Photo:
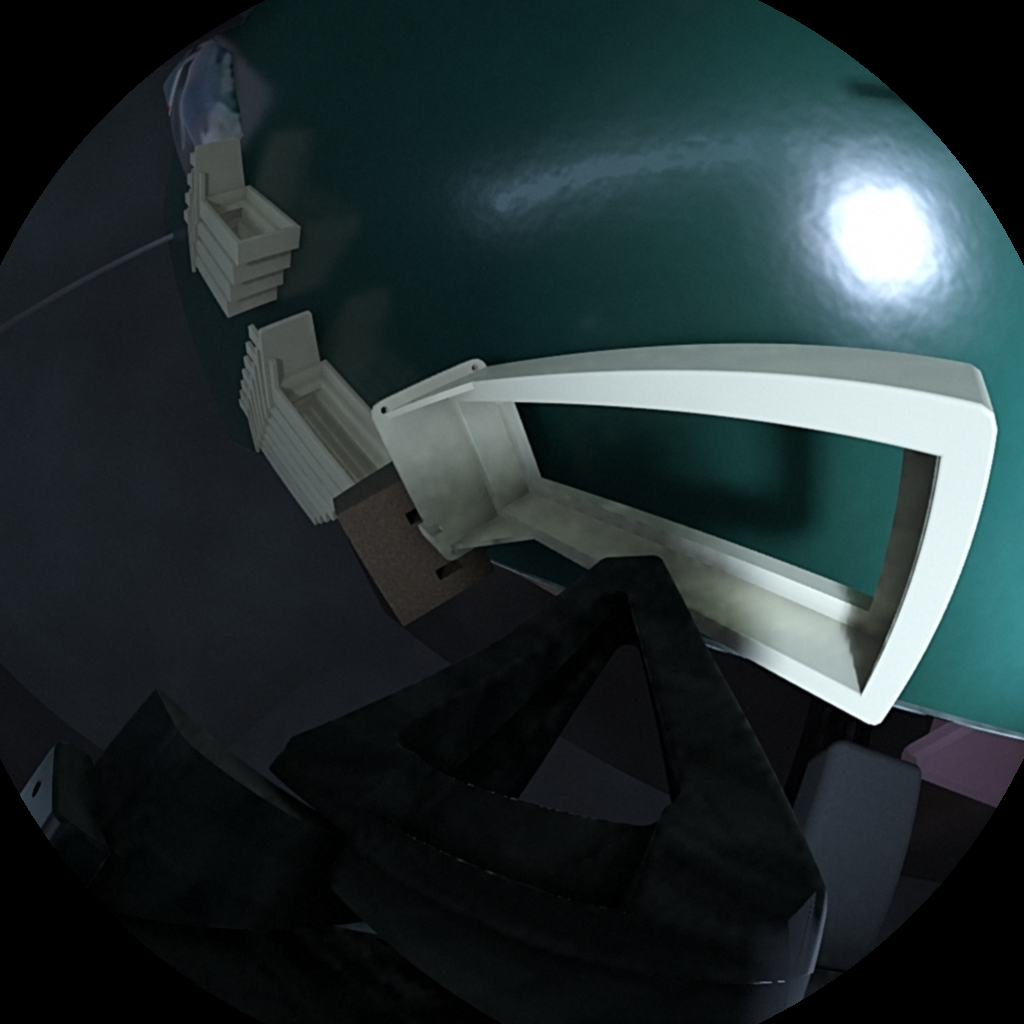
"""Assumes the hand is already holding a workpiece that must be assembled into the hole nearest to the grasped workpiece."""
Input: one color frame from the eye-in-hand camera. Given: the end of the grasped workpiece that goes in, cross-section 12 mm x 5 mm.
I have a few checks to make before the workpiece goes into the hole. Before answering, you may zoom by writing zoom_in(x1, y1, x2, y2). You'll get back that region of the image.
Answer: zoom_in(390, 460, 490, 560)
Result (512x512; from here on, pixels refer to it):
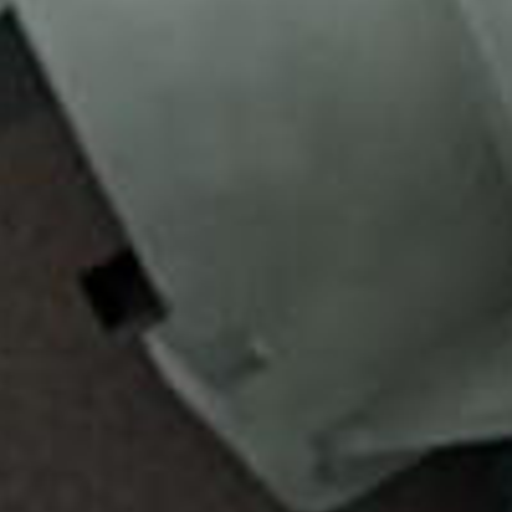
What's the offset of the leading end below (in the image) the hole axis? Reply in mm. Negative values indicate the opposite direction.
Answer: 3
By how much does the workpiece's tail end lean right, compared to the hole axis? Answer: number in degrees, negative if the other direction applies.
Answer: 1.5
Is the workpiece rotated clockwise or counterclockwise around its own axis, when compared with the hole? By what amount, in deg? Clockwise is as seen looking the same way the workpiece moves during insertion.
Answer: 1.1 deg counterclockwise
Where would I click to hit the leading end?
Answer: x=219, y=318
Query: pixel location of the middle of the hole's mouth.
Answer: x=159, y=268
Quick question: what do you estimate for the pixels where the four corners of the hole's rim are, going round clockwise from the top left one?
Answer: x=76, y=276, x=213, y=200, x=241, y=259, x=106, y=335
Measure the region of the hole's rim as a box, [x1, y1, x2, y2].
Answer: [76, 200, 241, 335]
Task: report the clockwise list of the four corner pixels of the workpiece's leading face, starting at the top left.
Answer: x=140, y=331, x=270, y=254, x=296, y=306, x=167, y=383
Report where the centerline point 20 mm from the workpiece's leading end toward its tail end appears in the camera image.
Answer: x=309, y=397
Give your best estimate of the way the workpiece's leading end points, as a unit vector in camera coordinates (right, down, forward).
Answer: [-0.49, -0.25, 0.83]
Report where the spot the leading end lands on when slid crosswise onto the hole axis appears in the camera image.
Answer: x=178, y=285
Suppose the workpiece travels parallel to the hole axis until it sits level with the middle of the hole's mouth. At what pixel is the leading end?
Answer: x=198, y=300
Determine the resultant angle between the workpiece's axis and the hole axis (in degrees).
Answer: 1.6
